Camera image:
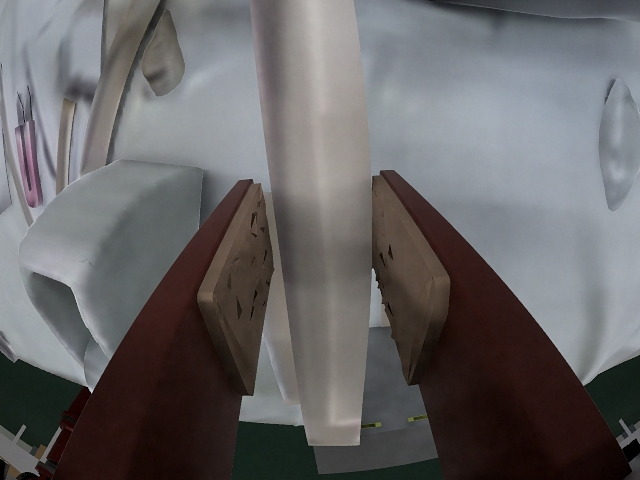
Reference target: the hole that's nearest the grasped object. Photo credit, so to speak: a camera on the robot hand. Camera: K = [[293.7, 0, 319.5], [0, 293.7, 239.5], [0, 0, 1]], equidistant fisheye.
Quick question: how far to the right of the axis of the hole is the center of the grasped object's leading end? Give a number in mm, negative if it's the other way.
-8.7

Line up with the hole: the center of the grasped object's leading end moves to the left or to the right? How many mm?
8.7 mm right

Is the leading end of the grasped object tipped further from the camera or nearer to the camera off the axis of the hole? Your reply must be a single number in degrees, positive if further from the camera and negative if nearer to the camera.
3.0

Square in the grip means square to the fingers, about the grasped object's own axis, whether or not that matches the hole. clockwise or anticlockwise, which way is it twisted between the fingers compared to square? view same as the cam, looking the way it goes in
clockwise

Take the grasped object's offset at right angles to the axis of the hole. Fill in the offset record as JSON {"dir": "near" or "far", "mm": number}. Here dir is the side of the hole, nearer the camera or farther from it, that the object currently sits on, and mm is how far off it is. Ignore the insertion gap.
{"dir": "near", "mm": 11.8}

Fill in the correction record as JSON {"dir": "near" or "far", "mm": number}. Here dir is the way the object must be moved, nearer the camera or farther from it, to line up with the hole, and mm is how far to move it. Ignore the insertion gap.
{"dir": "far", "mm": 11.8}

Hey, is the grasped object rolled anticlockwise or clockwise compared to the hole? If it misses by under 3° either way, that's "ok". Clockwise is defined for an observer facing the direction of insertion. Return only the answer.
clockwise

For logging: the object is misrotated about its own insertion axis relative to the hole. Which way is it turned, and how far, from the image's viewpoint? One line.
clockwise 6.0 degrees

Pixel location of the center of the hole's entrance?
[350, 427]

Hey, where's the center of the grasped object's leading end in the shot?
[333, 445]

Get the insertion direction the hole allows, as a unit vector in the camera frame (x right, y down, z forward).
[0.06, 0.92, 0.39]

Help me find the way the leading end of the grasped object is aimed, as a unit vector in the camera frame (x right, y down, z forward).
[0.07, 0.90, 0.43]

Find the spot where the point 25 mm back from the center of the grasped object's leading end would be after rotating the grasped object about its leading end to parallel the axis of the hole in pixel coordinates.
[332, 419]

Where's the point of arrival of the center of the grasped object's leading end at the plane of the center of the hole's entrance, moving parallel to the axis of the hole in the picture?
[334, 447]

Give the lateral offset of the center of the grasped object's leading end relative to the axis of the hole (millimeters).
14.6

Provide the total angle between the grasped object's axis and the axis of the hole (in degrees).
3.0
